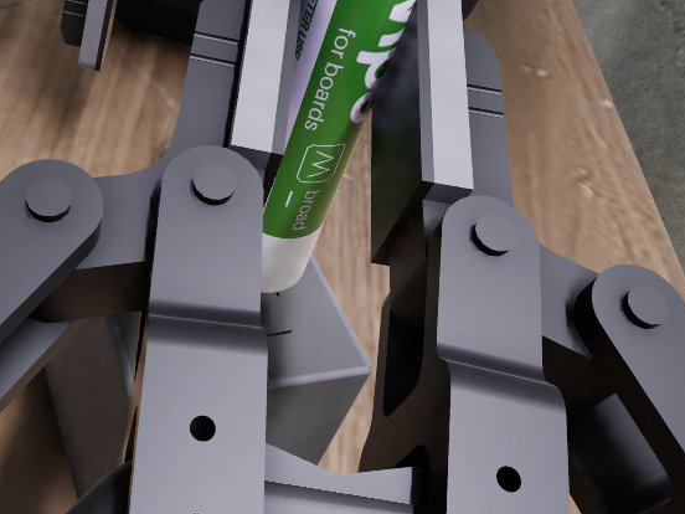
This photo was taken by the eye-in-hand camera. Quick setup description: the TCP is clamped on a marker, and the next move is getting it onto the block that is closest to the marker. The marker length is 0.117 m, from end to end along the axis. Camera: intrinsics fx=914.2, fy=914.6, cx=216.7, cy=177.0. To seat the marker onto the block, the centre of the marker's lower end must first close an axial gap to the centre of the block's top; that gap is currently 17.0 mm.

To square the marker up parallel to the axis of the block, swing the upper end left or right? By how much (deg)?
1° right
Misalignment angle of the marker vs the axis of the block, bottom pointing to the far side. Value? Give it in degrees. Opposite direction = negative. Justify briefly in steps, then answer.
If it were straight, the marker would be seen about 47° from end-on
It's seen about 37° from end-on
Its upper end leans 47 - 37 = 10° to the near side, so its bottom points to the far side
Final answer: 10
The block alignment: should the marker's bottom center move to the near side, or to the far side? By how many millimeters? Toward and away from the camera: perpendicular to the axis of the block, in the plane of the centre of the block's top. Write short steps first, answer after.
Bottom at (261, 255), block at (217, 286)
Gap along the axis ≈ 17.0 mm
Pushed straight on, it lands at (239, 309)
Its miss has a component of 14.0 px to the near side
Scale that way ≈ 3.39 px/mm
Offset = 14.0 / 3.39 = 4.1 mm
Final answer: 4.1 mm to the far side
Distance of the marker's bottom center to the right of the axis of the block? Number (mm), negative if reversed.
6.2
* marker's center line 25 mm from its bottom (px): (289, 176)
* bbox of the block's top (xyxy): [70, 194, 376, 408]
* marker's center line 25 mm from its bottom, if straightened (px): (297, 162)
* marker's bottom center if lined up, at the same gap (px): (237, 231)
